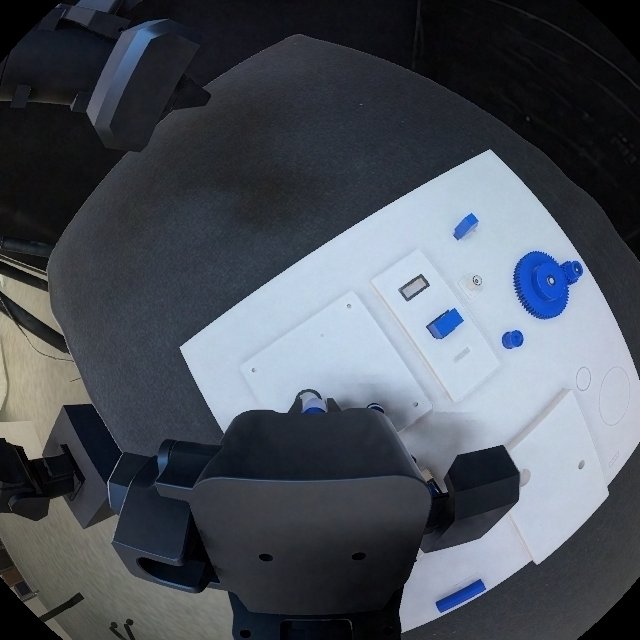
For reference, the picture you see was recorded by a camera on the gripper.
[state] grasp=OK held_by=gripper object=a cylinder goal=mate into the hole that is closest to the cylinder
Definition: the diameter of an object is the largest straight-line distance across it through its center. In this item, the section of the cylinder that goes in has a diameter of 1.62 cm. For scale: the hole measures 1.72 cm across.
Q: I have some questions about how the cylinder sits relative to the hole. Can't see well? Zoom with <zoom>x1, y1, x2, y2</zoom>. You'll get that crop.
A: <zoom>250, 360, 350, 460</zoom>
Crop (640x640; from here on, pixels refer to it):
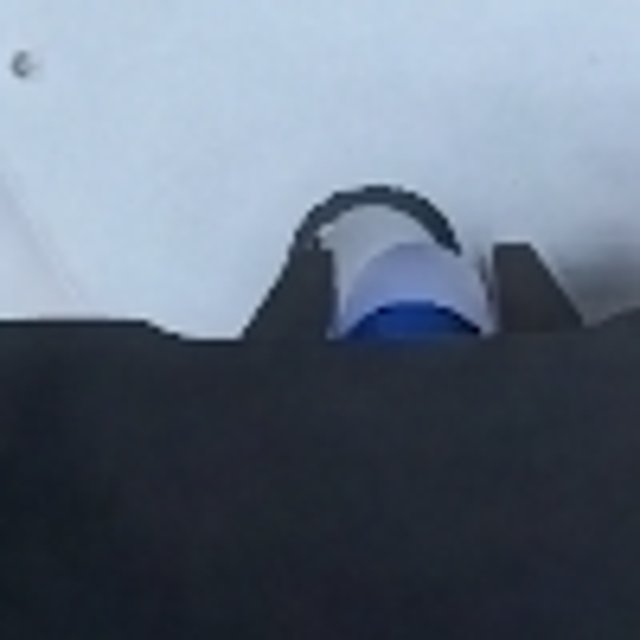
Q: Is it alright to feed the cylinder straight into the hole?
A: Not yet. Swing the cylinder's rear end 8° to the left, pivoting on its leading end. Move the cylinder 6 mm to the left and 3 mm toward the top of the picture. Then slide it straight in.
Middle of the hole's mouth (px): [374, 277]
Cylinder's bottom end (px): [417, 310]
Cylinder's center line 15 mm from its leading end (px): [416, 329]
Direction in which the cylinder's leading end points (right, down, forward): [-0.01, 0.17, 0.99]
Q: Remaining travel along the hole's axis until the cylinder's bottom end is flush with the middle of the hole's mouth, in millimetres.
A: Unclear from nearly end-on: roughly 0 to 20 mm. A look from the side would help.
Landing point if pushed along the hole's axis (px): [423, 305]
